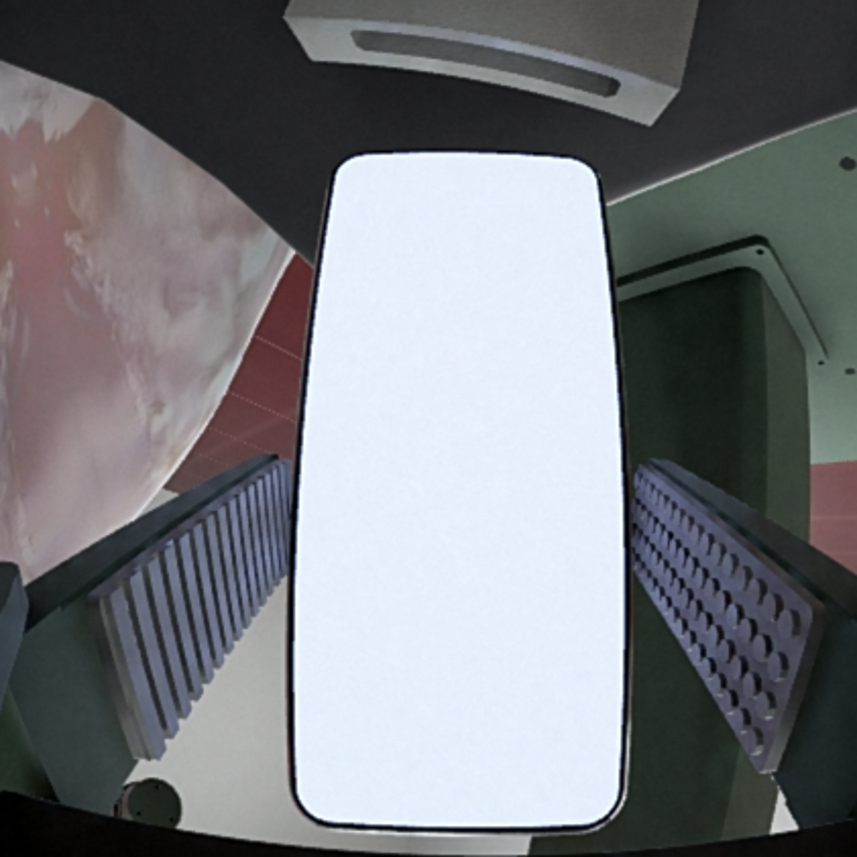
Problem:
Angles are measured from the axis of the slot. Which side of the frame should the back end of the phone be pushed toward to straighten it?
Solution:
Left
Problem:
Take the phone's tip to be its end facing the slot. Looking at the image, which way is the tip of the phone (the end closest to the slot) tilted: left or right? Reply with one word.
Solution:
left
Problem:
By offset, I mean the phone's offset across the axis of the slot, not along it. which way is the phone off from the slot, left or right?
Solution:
right
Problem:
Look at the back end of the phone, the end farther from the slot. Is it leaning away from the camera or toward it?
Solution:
Toward it
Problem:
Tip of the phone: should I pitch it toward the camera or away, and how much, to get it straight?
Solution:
Toward, 27°
